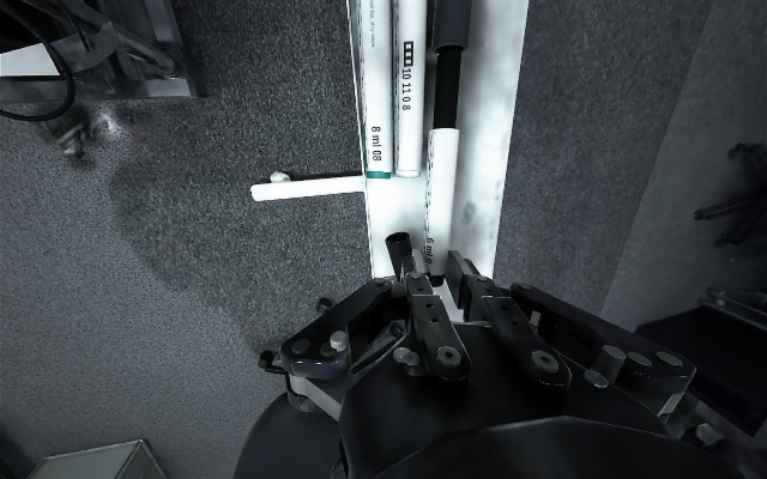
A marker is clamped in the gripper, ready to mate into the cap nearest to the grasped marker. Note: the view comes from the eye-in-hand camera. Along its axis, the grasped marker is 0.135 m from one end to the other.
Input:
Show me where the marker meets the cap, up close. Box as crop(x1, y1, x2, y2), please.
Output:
crop(400, 0, 540, 140)
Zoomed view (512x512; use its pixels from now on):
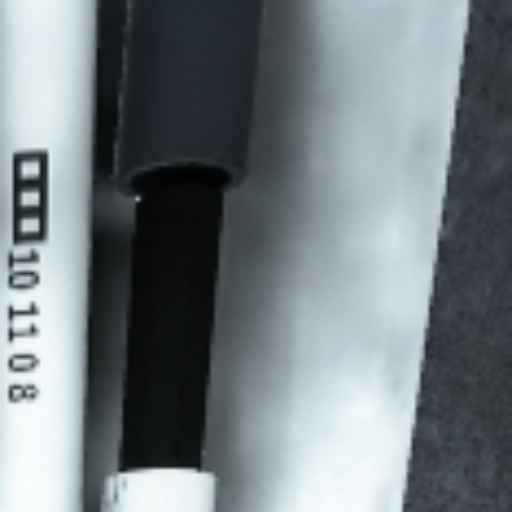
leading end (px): [179, 206]
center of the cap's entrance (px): [179, 178]
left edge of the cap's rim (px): [128, 181]
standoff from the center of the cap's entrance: 4.2 mm
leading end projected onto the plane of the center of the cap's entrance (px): [182, 172]
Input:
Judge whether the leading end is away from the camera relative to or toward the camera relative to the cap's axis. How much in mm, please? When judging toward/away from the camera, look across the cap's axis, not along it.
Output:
toward, 2.5 mm
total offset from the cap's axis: 2.6 mm
